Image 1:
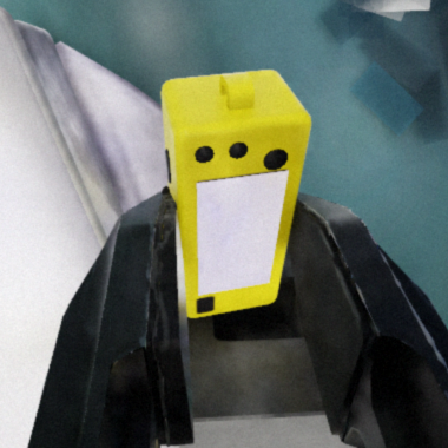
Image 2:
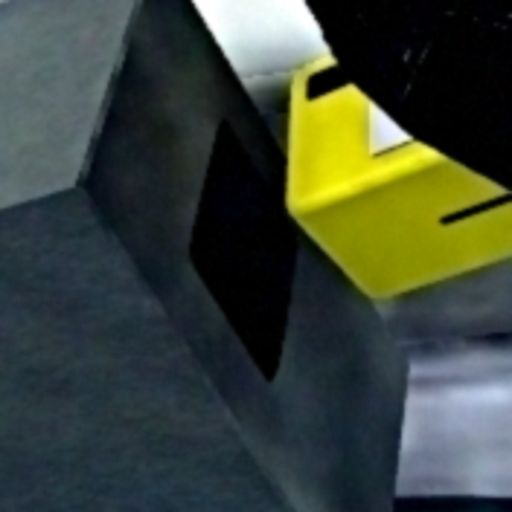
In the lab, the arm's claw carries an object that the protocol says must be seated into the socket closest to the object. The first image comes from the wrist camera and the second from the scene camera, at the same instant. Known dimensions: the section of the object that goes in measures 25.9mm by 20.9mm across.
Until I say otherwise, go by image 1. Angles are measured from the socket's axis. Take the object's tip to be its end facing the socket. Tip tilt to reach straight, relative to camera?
7° toward the camera.

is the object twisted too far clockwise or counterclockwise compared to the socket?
counterclockwise

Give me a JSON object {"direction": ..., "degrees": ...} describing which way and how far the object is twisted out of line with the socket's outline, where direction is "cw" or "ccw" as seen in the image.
{"direction": "ccw", "degrees": 9}

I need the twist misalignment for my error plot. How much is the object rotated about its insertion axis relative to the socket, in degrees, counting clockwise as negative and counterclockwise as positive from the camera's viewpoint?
9°

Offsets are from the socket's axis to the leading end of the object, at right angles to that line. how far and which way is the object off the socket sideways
11.0 mm left
